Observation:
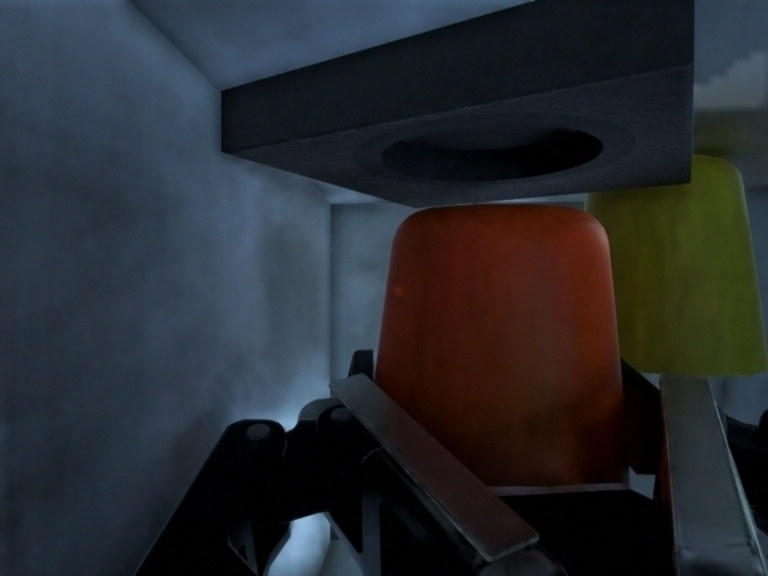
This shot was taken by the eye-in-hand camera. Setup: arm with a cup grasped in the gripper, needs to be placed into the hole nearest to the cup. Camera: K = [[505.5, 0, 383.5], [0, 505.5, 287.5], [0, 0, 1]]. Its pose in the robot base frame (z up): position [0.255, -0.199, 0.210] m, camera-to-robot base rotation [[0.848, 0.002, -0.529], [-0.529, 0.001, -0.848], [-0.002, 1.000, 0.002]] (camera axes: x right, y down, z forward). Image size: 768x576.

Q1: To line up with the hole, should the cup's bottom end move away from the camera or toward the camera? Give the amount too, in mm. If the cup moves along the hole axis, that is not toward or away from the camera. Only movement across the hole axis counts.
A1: 3.6 mm toward
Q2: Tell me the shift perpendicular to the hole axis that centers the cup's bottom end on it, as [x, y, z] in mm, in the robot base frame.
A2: [-1.4, 4.3, 0.0]
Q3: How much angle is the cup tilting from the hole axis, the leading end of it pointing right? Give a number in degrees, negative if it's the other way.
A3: 1
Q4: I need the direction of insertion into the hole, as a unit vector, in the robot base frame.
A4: [0.00, 0.00, -1.00]
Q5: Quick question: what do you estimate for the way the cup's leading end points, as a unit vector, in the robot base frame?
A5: [0.04, 0.06, -1.00]
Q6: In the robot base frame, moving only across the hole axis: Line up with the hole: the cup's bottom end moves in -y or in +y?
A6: +y
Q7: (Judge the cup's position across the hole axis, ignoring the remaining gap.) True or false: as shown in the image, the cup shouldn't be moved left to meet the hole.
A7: False
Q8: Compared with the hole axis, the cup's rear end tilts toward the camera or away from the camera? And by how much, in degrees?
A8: 4° away
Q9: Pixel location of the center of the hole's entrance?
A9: (486, 158)
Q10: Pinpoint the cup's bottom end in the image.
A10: (496, 209)
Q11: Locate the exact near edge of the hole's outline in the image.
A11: (485, 125)
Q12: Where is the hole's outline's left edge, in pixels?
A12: (381, 164)
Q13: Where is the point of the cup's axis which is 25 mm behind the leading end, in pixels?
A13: (494, 297)
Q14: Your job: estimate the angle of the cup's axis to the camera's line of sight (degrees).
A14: 85
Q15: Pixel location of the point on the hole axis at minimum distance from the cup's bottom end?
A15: (486, 208)
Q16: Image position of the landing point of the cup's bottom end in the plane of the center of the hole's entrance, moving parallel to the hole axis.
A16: (496, 161)
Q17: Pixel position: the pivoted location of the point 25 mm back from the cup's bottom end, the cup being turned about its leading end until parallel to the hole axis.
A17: (496, 297)
